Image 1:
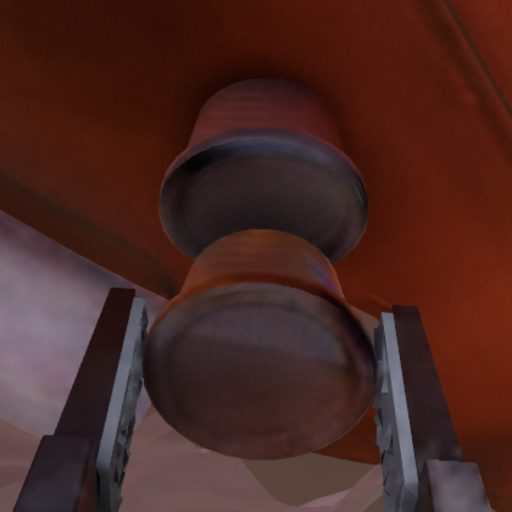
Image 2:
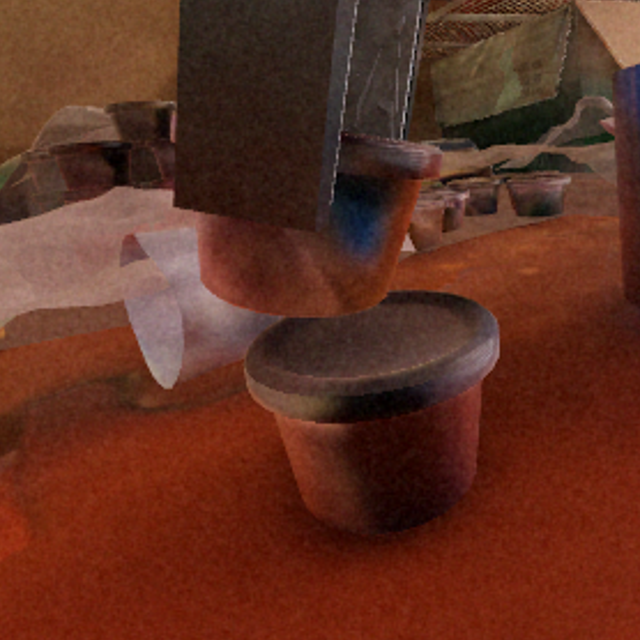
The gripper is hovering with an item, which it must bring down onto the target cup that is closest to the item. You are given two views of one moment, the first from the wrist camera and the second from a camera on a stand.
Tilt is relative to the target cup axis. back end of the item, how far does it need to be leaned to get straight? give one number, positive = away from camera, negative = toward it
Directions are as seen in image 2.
+4°
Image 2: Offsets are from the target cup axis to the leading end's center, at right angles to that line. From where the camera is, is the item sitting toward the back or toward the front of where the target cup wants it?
back
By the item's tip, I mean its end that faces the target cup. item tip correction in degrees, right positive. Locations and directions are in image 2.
14
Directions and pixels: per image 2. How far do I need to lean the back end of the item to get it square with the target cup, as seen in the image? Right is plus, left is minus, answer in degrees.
-14°
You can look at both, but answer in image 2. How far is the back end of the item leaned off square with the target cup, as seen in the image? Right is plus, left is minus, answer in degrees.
14°
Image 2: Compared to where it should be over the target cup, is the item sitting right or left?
left
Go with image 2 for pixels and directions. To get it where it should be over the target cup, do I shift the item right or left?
right
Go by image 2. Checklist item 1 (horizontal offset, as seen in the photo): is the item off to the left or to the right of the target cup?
Left
